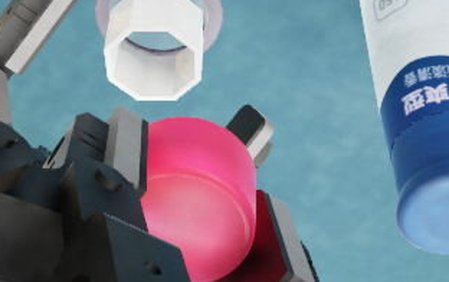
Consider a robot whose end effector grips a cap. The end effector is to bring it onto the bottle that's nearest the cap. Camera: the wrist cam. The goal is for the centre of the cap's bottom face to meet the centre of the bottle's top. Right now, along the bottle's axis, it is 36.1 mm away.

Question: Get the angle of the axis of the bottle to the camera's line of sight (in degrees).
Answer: 39.6
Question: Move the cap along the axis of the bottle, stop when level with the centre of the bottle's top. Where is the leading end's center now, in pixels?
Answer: [192, 69]
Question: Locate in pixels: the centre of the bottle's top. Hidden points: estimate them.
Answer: [153, 65]
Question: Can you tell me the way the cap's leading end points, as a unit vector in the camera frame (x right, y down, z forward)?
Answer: [0.02, -0.52, 0.85]
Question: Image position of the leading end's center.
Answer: [186, 178]
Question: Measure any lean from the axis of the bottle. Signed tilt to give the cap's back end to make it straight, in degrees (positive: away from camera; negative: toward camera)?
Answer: +13.5°
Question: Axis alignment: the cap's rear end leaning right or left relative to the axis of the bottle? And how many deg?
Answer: 2.8° left
